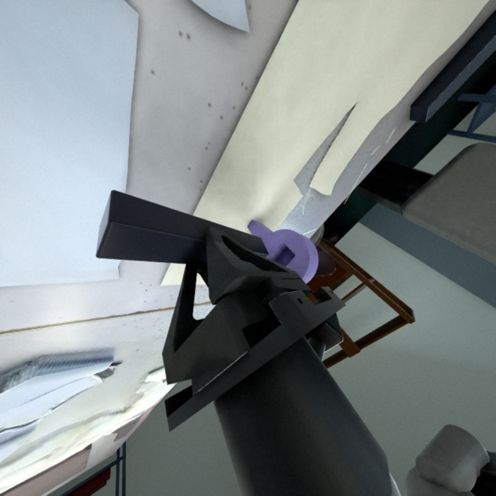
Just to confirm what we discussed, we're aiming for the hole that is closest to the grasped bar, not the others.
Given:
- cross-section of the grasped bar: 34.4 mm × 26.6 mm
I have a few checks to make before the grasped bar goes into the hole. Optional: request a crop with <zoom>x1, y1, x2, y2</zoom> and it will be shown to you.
<zoom>130, 150, 330, 350</zoom>
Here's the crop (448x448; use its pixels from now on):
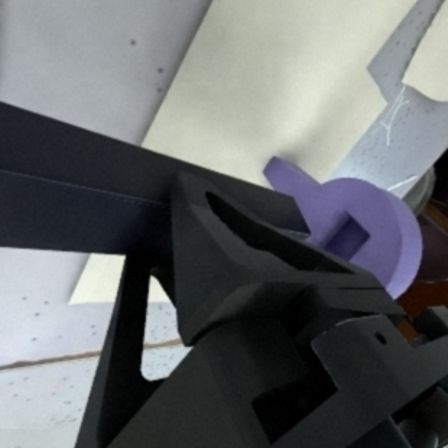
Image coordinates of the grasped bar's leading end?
(281, 231)
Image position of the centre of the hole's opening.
(336, 242)
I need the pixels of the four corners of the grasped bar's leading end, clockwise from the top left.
(254, 228), (294, 195), (313, 234), (269, 266)
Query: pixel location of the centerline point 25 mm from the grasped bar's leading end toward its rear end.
(252, 225)
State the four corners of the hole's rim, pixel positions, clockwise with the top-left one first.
(341, 205), (371, 235), (332, 279), (306, 247)
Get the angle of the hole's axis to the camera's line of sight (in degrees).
32.7
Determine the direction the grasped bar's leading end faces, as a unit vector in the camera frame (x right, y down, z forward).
[0.65, 0.14, 0.74]
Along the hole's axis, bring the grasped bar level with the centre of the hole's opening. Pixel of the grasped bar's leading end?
(315, 237)
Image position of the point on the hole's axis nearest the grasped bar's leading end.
(303, 235)
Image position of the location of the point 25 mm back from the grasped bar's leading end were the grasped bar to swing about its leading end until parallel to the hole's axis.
(250, 225)
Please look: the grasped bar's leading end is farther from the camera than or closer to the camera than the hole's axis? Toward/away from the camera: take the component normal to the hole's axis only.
farther
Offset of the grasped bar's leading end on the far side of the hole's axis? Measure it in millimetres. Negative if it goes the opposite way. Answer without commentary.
+16.0
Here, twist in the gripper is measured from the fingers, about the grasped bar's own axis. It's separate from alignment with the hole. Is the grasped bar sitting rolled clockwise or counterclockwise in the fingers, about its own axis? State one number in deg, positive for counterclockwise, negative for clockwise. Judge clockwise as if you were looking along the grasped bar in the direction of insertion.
-13.1
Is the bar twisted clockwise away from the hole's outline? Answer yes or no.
Yes
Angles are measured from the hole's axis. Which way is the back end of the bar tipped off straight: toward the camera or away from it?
The back end is tipped toward the camera.
